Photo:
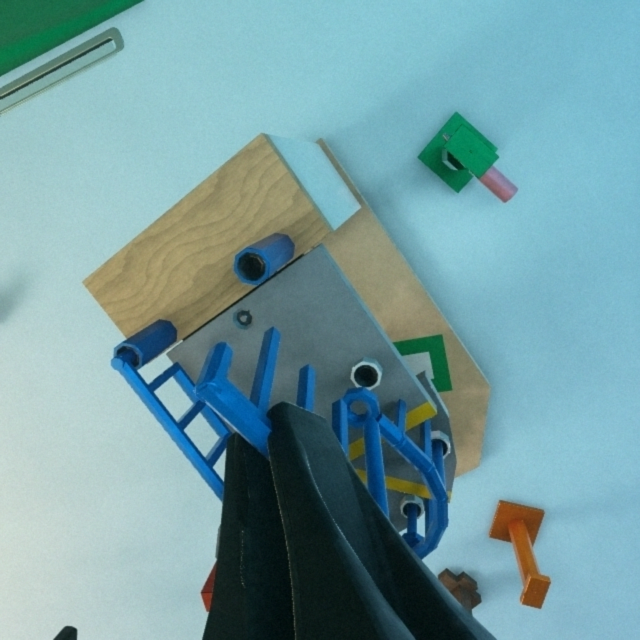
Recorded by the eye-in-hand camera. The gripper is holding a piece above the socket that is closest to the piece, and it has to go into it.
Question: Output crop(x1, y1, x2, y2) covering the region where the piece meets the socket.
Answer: crop(310, 370, 450, 510)
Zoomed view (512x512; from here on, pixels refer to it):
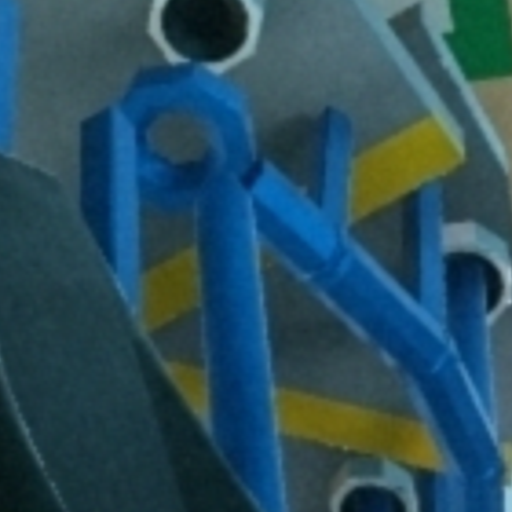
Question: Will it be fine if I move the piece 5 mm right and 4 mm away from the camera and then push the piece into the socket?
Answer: Not yet. That move goes the wrong way. Tilt the piece's back end 10.1° left and 11.8° toward the camera, pivoting on its leading end. Move the piece 5 mm left and 4 mm away from the camera. Then push it straight in.
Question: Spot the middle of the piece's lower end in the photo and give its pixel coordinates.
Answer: [220, 179]
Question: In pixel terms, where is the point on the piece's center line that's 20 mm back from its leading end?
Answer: [233, 319]
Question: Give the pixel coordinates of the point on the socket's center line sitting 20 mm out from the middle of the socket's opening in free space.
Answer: [156, 236]
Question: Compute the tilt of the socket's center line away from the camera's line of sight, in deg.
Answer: 27.3
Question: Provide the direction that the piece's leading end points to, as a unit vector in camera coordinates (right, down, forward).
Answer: [0.02, -0.50, 0.87]
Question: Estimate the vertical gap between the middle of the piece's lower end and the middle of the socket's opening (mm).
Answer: 13
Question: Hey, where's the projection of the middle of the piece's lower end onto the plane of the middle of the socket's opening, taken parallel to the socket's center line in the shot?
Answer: [229, 125]
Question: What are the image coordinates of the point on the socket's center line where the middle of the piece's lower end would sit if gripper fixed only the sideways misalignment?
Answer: [164, 201]
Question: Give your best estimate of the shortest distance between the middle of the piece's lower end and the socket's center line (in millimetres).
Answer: 7
